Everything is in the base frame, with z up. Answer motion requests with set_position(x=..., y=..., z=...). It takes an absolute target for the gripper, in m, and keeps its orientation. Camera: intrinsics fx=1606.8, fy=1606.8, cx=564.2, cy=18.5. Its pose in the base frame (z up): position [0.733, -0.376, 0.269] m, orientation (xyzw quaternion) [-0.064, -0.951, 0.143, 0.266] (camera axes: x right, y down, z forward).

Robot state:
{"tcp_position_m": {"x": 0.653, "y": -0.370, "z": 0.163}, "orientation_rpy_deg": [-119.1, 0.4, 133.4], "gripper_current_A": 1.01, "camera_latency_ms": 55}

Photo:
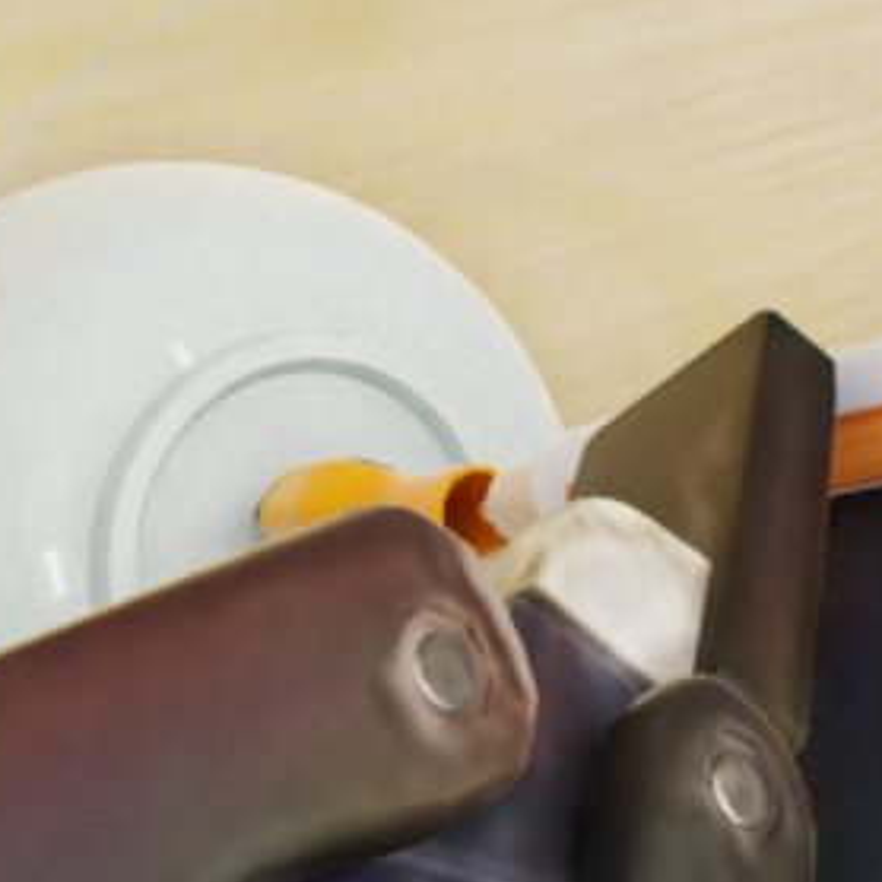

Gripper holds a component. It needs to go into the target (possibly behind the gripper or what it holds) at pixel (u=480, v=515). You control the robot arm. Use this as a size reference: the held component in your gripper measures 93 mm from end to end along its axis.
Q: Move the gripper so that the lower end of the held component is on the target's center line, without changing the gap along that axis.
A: set_position(x=0.653, y=-0.370, z=0.163)
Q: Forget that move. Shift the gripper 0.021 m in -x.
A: set_position(x=0.632, y=-0.370, z=0.163)
